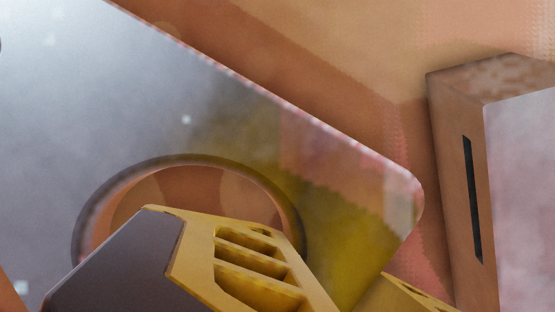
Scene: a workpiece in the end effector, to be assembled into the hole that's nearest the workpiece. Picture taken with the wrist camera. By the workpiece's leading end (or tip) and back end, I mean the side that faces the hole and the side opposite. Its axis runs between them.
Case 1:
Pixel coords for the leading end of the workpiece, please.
(423, 193)
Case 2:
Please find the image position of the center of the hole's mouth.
(473, 202)
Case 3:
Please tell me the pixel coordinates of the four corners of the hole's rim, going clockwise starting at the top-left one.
(462, 133), (470, 140), (483, 266), (475, 255)
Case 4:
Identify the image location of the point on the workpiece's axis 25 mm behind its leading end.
(306, 225)
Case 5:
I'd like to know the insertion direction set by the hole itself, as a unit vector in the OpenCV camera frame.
[0.96, -0.25, 0.08]
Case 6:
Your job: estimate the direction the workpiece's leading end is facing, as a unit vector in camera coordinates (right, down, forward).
[0.97, -0.25, 0.08]
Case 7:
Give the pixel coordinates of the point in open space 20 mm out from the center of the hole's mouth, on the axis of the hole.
(395, 224)
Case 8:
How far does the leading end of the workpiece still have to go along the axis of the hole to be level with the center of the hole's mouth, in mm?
15 mm
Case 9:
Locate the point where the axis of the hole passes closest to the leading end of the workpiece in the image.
(414, 219)
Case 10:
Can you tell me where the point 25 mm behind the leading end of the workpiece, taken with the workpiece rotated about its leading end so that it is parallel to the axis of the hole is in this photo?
(306, 225)
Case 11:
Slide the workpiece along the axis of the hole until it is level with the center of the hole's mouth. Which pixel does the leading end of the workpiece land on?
(492, 174)
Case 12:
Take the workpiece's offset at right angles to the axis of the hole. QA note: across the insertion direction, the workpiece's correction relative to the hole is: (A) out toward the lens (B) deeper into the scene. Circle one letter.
B
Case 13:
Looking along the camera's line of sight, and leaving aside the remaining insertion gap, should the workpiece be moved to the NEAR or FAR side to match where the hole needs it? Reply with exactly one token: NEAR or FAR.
FAR
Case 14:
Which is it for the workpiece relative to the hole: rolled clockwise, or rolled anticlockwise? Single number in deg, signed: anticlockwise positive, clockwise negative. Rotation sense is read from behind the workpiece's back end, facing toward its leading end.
0
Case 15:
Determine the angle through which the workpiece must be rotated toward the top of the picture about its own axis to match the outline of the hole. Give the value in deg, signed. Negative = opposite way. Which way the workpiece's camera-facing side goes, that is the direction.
0
